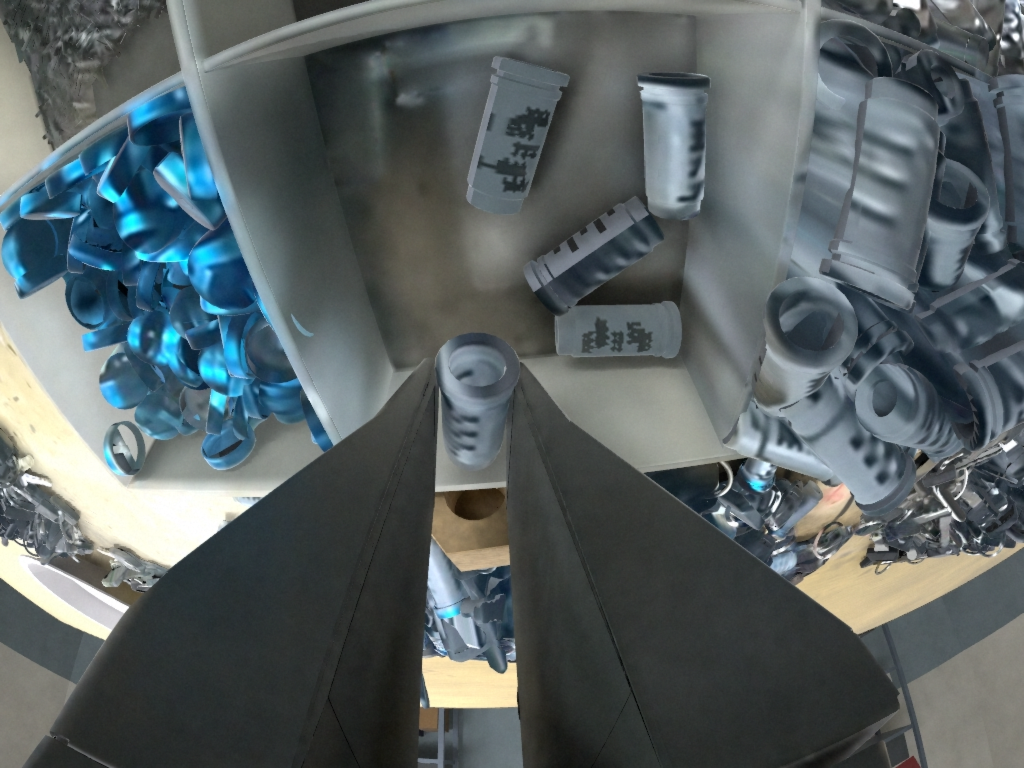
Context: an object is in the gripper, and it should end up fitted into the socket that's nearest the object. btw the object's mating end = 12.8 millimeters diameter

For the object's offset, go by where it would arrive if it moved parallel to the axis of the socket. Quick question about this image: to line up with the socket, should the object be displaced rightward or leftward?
It should be displaced leftward.
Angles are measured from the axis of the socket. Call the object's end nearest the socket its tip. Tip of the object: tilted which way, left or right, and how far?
9° to the left
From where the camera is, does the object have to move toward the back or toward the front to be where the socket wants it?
front
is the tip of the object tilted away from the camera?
no
